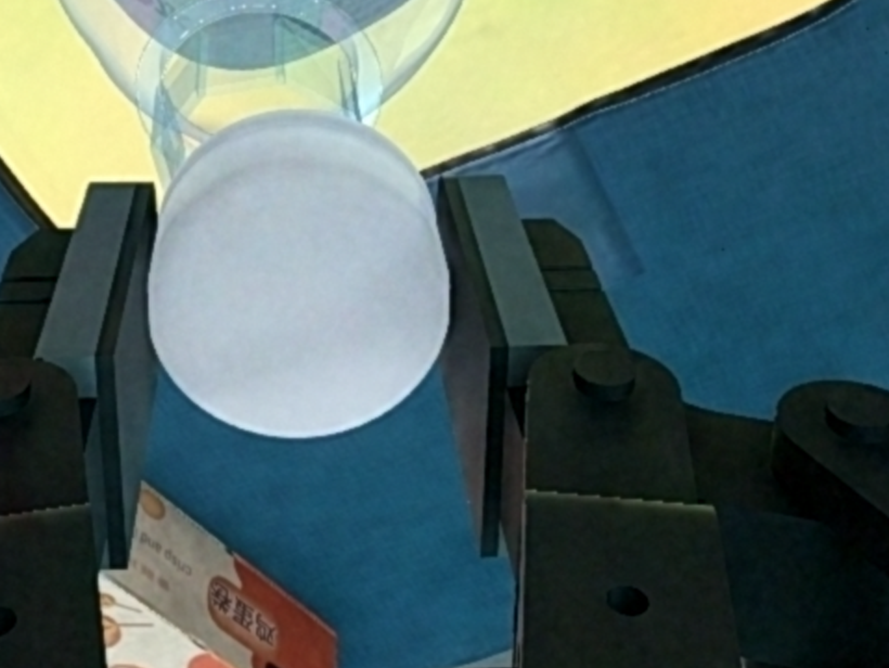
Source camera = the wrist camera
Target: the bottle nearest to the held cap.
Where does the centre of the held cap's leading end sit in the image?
[297, 239]
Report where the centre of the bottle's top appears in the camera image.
[260, 165]
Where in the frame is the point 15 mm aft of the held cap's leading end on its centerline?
[299, 301]
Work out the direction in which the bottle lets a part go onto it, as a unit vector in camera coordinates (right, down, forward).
[-0.05, -0.55, 0.84]
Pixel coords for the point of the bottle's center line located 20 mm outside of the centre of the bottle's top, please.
[260, 276]
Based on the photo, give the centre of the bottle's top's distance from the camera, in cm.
16.9 cm
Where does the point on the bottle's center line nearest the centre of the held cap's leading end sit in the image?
[260, 227]
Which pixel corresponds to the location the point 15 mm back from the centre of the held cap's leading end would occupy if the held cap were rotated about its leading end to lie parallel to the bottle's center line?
[300, 331]
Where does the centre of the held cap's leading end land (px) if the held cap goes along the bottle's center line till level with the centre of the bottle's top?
[295, 177]
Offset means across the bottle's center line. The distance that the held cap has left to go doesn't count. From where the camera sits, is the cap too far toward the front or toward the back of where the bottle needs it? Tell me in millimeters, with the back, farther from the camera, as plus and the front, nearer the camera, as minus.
+2 mm
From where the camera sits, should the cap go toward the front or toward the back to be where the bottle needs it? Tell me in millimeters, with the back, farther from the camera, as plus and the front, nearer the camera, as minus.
-2 mm
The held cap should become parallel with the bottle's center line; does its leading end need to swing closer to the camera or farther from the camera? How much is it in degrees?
closer, 14 degrees
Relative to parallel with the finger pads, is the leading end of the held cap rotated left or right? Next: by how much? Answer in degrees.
0 degrees
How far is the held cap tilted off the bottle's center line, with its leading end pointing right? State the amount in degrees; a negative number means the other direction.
0
